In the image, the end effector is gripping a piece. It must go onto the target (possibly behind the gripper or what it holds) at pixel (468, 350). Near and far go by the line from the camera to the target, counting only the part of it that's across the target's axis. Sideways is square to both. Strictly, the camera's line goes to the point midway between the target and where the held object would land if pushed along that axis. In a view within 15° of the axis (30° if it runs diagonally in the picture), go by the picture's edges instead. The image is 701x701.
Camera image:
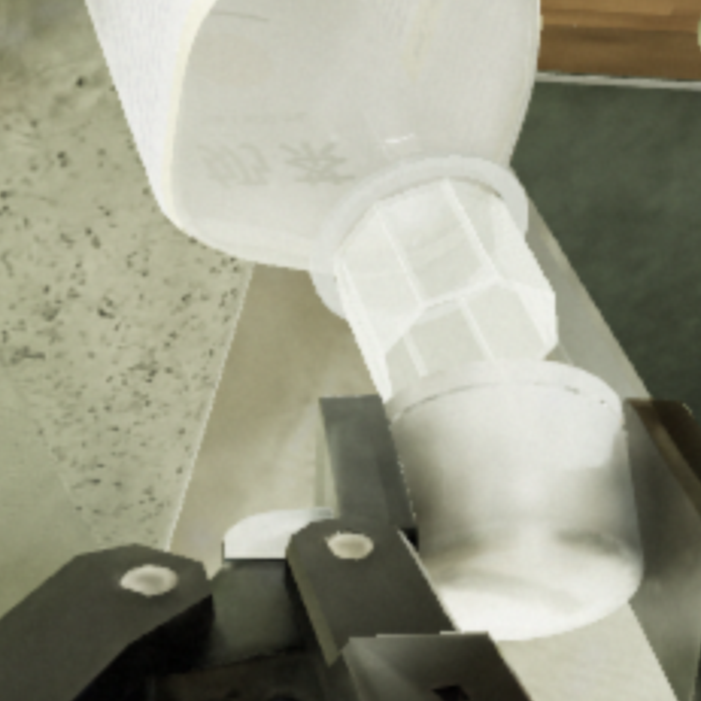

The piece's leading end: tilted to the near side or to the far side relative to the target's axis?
near side
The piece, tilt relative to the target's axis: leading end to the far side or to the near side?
near side
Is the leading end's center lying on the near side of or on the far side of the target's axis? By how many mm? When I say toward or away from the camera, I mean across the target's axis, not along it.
near side, 2.4 mm
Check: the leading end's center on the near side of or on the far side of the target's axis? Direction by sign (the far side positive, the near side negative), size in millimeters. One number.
-2.4
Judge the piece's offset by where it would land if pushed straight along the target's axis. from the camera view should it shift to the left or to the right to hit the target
to the right
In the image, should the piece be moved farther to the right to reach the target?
Yes
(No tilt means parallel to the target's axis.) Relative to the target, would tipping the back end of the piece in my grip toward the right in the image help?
Yes
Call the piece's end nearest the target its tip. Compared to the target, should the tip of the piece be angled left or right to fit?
Left.
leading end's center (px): (494, 425)
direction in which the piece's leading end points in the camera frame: [0.01, -0.85, 0.52]
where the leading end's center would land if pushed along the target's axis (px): (455, 344)
